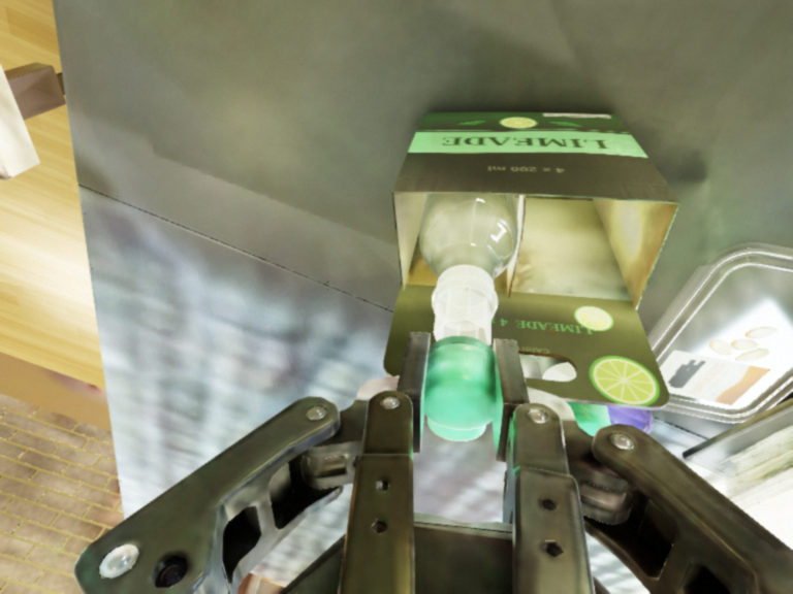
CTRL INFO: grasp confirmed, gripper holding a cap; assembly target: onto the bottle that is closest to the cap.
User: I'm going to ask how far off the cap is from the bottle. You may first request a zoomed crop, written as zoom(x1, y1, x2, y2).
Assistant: zoom(390, 280, 550, 440)
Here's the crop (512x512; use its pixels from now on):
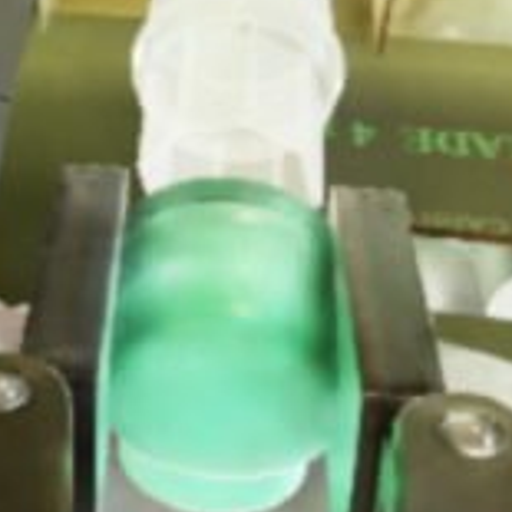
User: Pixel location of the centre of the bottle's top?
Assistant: [230, 185]
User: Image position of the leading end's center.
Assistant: [225, 257]
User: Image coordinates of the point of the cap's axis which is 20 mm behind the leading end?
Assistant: [219, 403]
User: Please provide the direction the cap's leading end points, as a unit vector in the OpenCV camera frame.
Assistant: [0.15, -0.62, 0.77]
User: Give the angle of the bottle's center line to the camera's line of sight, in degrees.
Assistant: 45°
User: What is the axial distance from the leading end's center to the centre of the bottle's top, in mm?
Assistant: 5.9 mm
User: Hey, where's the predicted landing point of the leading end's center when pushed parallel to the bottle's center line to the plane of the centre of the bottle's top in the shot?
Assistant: [227, 218]
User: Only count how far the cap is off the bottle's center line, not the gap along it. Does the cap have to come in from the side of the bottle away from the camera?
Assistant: Yes
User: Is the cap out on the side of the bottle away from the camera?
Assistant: Yes
